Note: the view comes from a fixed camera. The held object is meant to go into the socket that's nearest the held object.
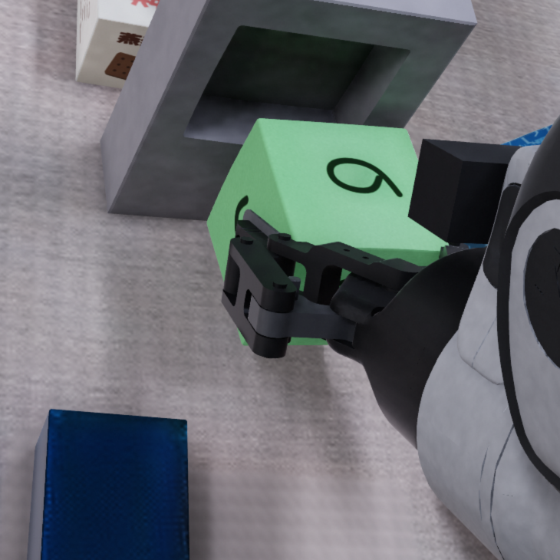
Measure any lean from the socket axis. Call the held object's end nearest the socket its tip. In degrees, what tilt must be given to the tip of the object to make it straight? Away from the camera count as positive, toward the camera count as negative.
-4°
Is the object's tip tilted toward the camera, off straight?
No.
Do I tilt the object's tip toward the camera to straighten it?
Yes.
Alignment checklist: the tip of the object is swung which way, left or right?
left
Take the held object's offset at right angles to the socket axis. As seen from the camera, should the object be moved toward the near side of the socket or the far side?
near
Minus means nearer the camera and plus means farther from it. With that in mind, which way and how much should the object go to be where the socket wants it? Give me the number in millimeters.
-39.4 mm
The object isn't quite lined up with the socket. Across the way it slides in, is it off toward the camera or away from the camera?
away
